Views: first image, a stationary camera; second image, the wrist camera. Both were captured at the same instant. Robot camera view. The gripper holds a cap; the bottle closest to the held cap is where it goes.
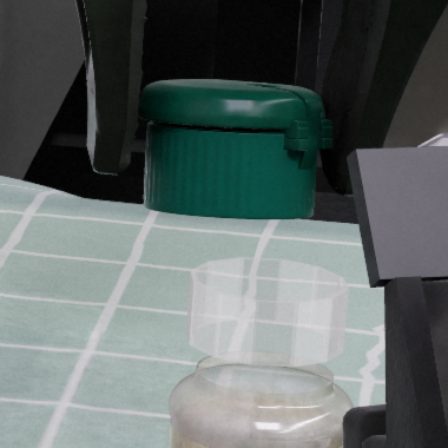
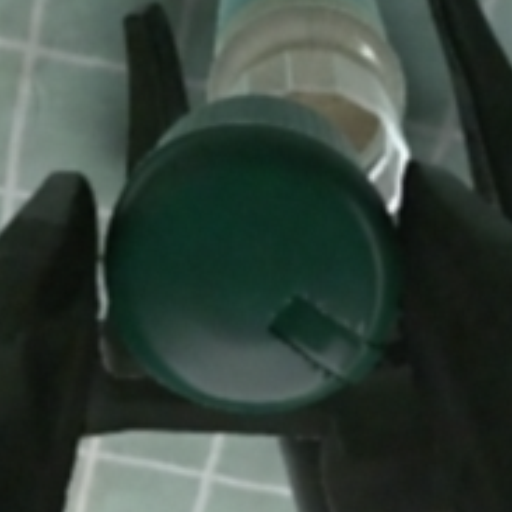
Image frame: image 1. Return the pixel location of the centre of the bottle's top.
[269, 279]
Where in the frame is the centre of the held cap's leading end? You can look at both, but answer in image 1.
[228, 211]
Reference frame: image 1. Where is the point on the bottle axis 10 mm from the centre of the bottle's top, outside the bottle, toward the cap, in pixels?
[272, 230]
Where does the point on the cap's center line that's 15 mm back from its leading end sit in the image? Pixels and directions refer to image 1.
[232, 135]
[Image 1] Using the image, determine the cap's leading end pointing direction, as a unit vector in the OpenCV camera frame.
[-0.05, 0.99, 0.11]
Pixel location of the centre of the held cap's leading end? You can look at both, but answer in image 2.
[255, 203]
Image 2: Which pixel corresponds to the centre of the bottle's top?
[309, 172]
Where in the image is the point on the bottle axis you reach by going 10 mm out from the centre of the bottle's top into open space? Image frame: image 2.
[313, 208]
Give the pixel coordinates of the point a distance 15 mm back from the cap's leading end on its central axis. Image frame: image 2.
[254, 251]
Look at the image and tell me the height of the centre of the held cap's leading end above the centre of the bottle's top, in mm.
12.8
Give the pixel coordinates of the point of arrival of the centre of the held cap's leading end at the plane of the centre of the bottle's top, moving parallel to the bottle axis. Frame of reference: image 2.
[255, 158]
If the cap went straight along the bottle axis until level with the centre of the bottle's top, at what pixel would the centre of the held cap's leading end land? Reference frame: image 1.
[223, 274]
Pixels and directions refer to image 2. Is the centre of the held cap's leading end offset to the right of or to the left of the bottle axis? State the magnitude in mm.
8.5 mm left
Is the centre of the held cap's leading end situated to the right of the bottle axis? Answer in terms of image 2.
No
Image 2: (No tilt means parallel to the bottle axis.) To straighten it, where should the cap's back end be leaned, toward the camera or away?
It should be leaned away from the camera.
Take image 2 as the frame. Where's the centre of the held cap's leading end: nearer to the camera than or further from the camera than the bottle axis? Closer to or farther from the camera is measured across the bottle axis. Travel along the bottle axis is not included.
Nearer
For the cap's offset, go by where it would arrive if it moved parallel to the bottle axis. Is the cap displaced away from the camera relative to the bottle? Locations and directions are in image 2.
No
